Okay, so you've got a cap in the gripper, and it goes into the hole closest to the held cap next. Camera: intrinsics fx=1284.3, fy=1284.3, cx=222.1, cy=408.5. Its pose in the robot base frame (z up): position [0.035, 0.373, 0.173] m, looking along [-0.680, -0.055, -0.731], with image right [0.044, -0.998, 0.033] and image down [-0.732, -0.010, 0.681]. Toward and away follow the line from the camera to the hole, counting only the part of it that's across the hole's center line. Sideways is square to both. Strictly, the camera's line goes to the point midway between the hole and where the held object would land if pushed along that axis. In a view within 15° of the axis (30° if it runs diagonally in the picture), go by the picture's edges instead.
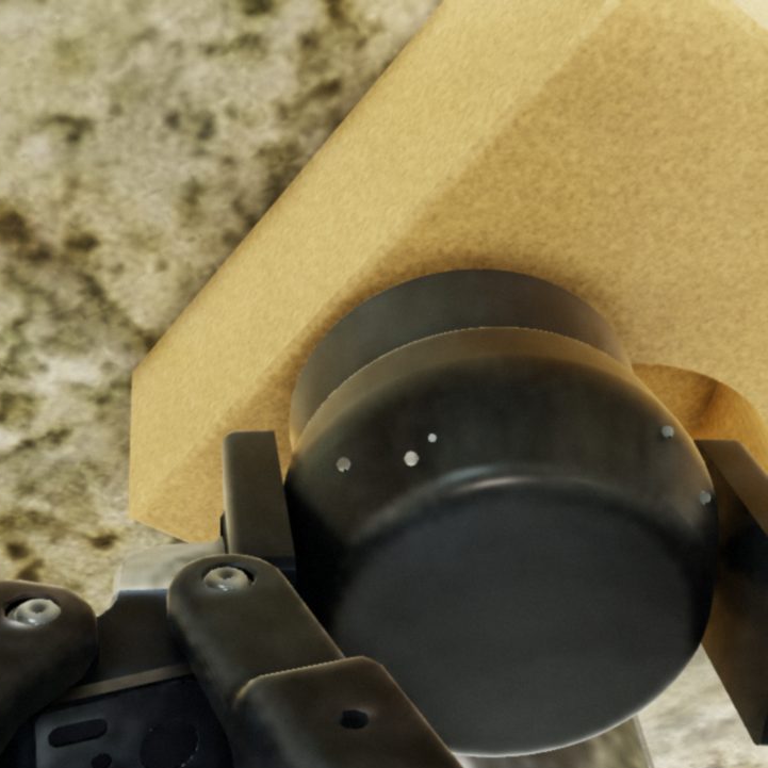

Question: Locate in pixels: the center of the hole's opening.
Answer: (589, 498)
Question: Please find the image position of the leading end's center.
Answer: (460, 419)
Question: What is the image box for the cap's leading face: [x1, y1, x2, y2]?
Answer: [289, 267, 633, 549]
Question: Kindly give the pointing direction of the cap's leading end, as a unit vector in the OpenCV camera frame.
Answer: [0.02, -0.56, 0.83]
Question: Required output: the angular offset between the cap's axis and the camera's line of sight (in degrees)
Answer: 36°
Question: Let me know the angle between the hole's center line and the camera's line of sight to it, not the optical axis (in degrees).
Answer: 50°
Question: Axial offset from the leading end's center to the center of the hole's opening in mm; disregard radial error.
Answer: 9.1 mm
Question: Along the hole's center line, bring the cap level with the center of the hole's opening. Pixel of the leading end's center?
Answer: (449, 376)
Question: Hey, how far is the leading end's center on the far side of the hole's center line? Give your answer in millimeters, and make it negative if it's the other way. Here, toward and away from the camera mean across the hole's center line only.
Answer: -34.0
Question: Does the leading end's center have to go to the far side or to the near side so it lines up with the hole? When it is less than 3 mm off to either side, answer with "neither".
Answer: Far side
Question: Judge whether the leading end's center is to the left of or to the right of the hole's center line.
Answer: Left
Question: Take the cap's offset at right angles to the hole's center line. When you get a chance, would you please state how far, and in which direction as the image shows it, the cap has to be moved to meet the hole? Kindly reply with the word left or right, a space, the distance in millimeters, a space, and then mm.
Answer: right 14.7 mm
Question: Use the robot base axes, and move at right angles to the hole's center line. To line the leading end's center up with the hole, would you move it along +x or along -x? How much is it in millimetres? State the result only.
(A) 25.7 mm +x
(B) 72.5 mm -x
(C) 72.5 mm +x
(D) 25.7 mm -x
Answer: D
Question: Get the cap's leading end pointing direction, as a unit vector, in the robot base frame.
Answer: [-0.15, -0.06, -0.99]
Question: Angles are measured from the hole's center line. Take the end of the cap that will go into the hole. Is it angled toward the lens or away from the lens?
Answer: Away from the lens
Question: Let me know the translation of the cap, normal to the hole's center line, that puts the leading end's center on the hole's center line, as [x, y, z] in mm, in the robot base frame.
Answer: [-25.7, -26.7, 0.0]
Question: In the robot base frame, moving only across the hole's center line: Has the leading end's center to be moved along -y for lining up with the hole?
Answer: Yes
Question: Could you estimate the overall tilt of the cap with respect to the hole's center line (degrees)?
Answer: 9°
